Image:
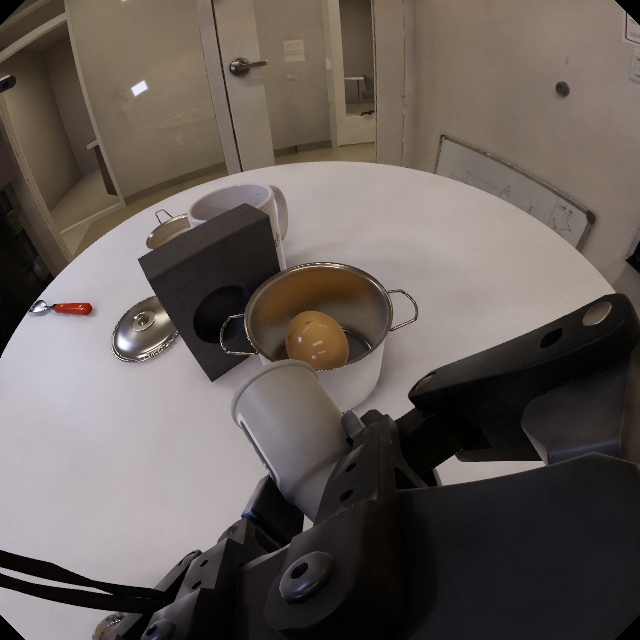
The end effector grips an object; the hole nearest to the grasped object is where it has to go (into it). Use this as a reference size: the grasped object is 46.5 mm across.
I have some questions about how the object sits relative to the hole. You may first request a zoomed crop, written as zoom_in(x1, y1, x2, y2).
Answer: zoom_in(80, 200, 370, 490)
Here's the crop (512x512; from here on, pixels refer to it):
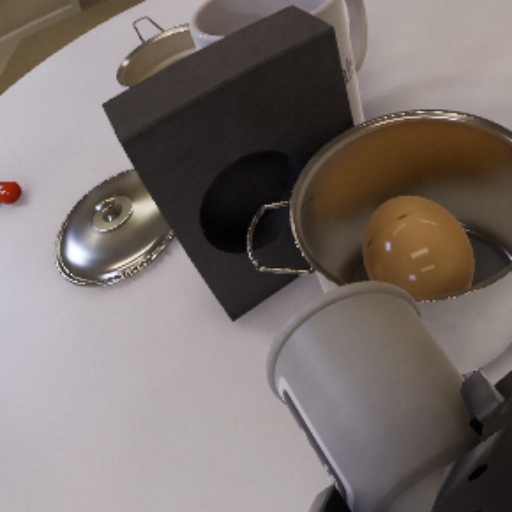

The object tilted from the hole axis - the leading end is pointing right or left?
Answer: Right

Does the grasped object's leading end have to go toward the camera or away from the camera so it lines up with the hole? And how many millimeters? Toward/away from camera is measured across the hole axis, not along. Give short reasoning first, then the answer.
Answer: Leading end at (342, 345), hole at (254, 204)
Gap along the axis ≈ 86.7 mm
Pushed straight in, it lands at (214, 187)
Its miss has a component of 38.8 px toward the camera
Scale that way ≈ 1.91 px/mm
Offset = 38.8 / 1.91 = 20.3 mm
Answer: 20.3 mm away

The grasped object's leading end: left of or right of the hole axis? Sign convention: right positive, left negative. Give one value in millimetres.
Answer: -8.1

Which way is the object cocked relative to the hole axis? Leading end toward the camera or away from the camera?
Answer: Away

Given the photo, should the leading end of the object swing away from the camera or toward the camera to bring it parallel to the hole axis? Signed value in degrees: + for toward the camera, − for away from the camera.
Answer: 10

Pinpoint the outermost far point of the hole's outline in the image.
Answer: (280, 236)

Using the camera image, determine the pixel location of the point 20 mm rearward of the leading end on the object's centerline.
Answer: (376, 396)

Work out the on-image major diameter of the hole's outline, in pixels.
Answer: 119

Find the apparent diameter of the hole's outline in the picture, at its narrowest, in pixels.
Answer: 87

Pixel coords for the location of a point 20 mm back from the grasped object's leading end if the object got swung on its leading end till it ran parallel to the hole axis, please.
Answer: (387, 395)
